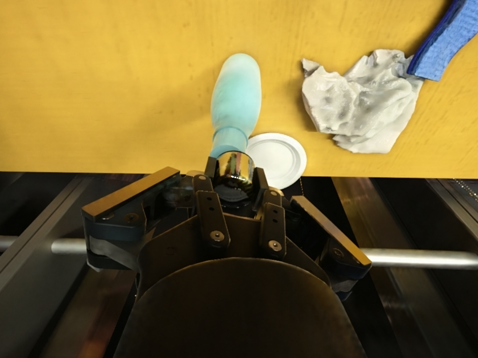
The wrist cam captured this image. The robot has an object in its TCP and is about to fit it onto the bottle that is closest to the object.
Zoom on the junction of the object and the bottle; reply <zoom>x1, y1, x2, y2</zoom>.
<zoom>180, 120, 280, 220</zoom>
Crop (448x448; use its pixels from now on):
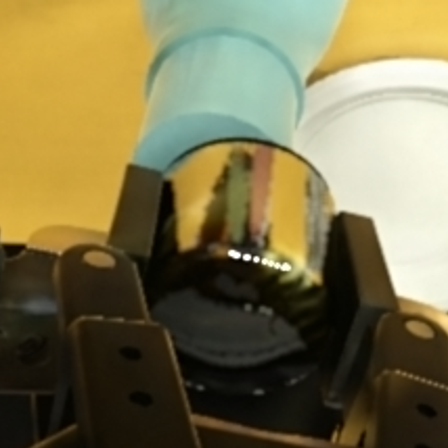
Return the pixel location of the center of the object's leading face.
(243, 210)
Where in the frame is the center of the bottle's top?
(210, 181)
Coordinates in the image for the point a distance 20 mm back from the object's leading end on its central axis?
(236, 277)
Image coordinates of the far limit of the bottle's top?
(203, 241)
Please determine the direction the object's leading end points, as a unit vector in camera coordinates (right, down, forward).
[0.05, -0.66, 0.75]
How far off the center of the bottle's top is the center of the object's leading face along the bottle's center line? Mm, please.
3 mm
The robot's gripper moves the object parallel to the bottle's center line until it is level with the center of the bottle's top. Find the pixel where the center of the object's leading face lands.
(244, 202)
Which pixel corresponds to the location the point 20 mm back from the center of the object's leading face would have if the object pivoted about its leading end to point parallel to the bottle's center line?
(236, 277)
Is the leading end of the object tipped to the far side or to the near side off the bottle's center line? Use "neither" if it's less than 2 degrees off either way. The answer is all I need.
neither
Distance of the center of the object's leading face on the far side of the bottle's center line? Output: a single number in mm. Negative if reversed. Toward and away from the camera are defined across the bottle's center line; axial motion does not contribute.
4
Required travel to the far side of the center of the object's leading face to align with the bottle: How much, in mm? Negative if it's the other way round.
-4
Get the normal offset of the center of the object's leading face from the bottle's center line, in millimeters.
8
